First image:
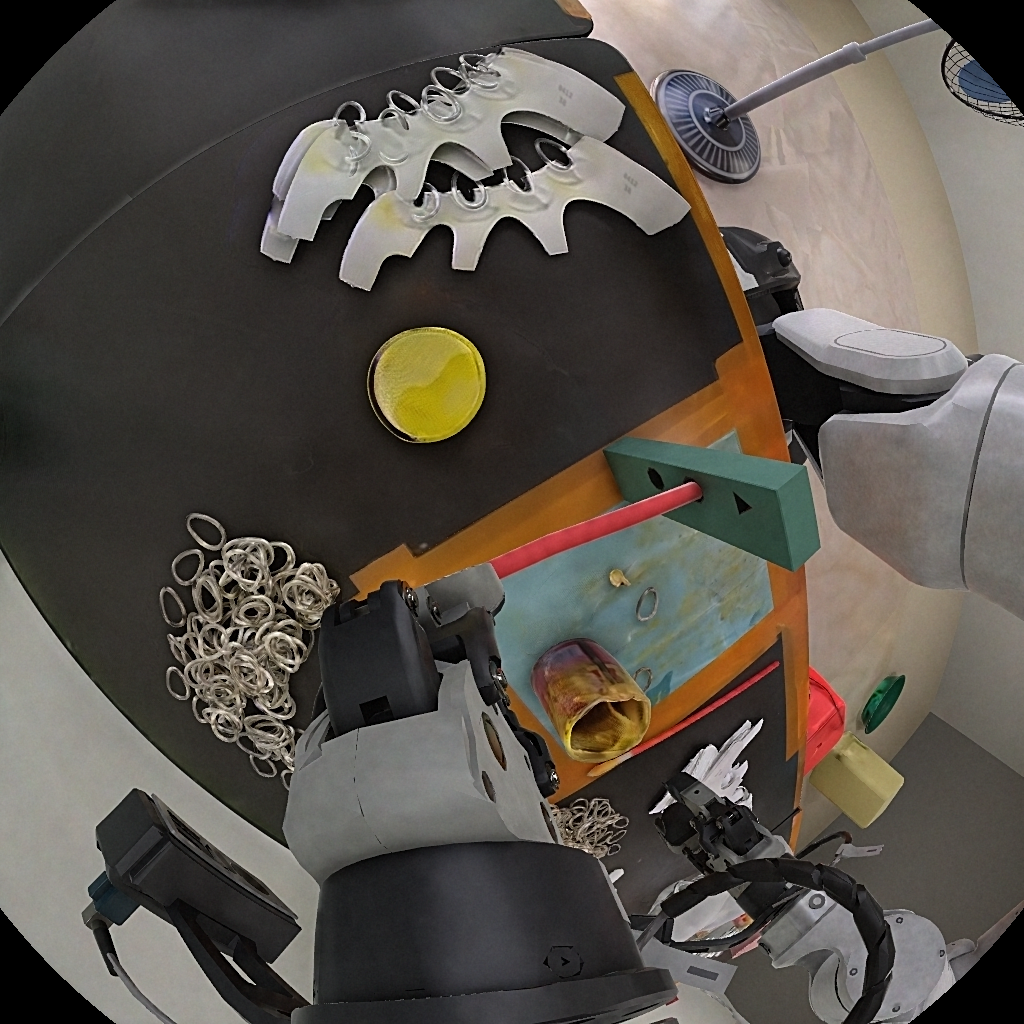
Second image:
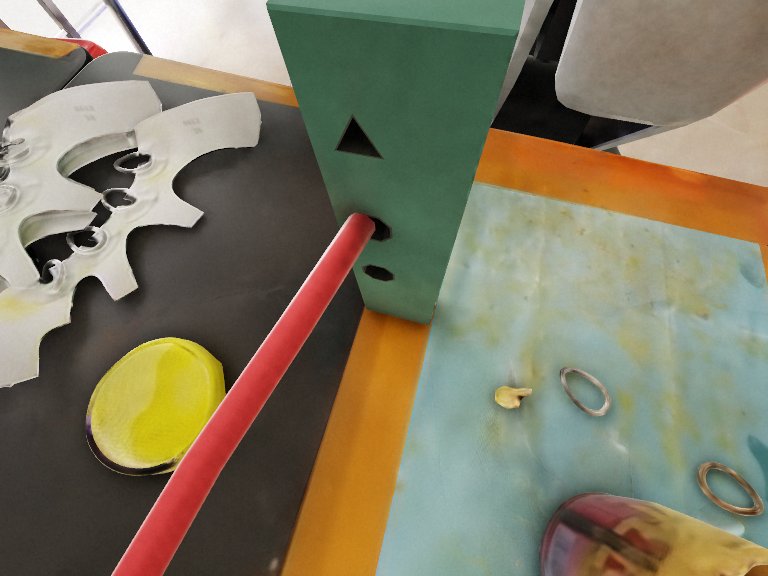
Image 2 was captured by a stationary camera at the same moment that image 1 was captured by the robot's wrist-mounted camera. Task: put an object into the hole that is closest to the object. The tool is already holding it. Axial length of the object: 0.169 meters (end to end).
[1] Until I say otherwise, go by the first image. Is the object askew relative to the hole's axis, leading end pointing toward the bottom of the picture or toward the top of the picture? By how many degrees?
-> down, 7 degrees
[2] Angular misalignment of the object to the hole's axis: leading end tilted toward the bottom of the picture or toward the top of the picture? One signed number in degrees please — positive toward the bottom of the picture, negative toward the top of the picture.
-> 7
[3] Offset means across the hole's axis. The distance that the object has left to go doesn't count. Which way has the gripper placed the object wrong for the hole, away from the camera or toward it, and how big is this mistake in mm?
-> Toward the camera, 5 mm.
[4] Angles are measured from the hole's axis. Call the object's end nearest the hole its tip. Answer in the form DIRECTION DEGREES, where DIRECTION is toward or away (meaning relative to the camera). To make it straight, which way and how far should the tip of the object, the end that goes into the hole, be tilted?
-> toward 5
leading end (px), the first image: (696, 489)
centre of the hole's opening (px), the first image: (693, 490)
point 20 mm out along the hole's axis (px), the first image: (662, 510)
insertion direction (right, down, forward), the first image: [0.86, -0.50, 0.11]
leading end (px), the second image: (363, 221)
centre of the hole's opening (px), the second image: (371, 228)
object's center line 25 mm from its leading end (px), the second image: (325, 288)
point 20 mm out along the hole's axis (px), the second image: (352, 282)
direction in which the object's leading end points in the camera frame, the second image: [0.41, -0.84, 0.35]
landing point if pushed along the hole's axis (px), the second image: (364, 218)
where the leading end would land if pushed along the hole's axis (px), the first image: (698, 488)
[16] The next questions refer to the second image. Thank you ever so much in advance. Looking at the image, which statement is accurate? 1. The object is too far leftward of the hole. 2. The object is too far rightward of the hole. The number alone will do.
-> 1
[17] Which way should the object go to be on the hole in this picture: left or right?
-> right
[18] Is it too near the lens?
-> Yes
